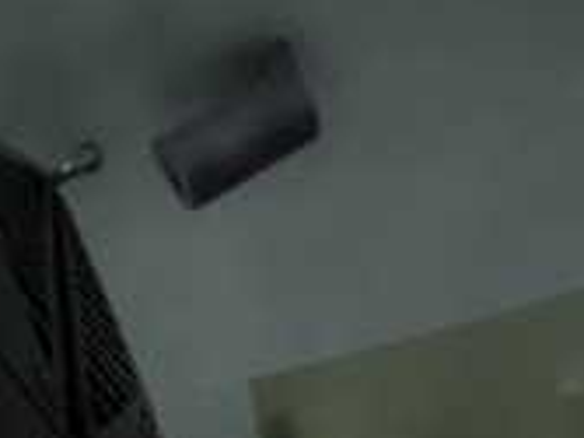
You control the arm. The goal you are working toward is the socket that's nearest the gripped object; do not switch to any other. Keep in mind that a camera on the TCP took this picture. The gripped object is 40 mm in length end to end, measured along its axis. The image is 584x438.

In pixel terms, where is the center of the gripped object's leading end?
(101, 146)

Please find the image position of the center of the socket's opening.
(172, 176)

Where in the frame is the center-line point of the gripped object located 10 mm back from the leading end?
(57, 177)

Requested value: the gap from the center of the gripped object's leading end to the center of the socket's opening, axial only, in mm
8.6

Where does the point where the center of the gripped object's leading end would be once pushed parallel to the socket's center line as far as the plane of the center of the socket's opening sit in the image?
(142, 123)

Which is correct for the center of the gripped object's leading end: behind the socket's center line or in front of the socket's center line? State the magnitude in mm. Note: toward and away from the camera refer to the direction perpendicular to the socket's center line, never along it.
Unclear from this view: probably between 2.0 mm in front and 11.0 mm behind. A closer look or another angle would help.

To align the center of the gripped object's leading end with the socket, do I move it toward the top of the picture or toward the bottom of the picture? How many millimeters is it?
11.1 mm down
